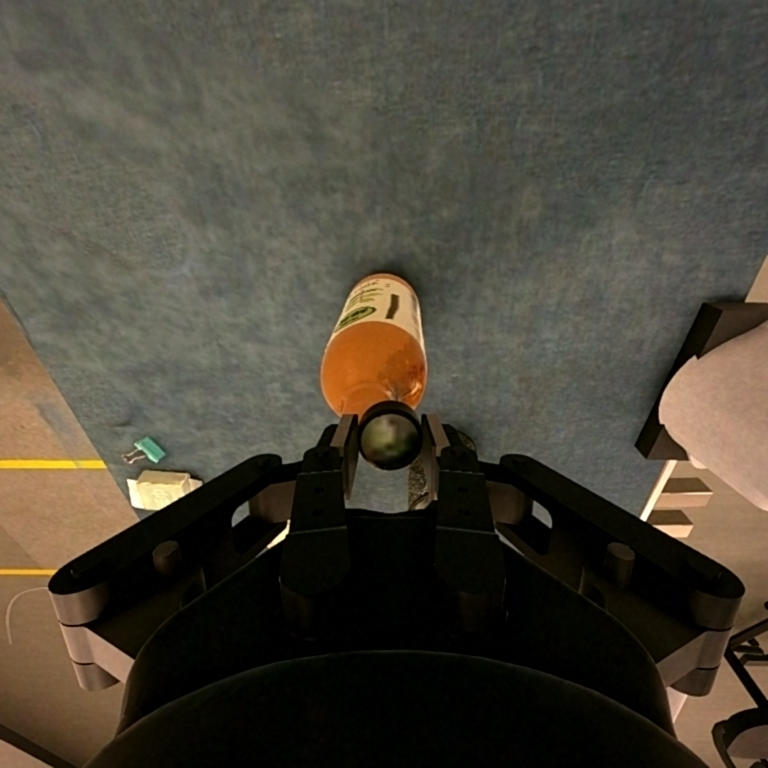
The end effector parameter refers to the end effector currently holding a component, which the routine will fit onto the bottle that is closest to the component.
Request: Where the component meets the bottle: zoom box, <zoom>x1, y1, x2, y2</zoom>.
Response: <zoom>260, 310, 450, 500</zoom>
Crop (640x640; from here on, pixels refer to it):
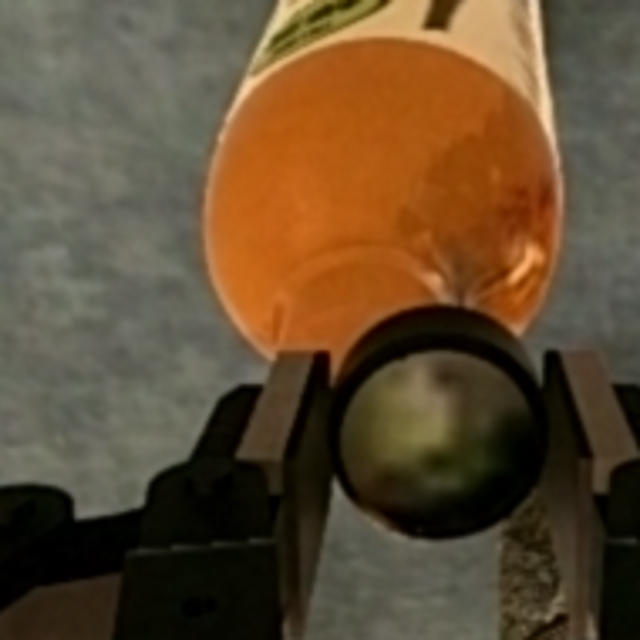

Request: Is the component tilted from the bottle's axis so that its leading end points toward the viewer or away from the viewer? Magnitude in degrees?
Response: away, 16°

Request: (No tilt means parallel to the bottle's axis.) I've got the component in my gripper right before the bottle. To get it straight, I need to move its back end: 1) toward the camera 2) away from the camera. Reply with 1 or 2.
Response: 2

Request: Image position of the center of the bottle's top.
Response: (361, 379)

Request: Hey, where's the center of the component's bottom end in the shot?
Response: (437, 401)

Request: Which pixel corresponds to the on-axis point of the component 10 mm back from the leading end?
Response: (436, 428)

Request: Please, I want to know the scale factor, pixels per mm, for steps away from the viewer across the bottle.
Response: 5.5

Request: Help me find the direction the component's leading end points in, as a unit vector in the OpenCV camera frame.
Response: [0.03, -0.24, 0.97]

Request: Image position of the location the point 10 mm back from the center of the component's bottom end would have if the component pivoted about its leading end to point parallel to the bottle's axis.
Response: (435, 447)

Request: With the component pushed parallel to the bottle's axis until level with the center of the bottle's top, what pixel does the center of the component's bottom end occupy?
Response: (438, 381)
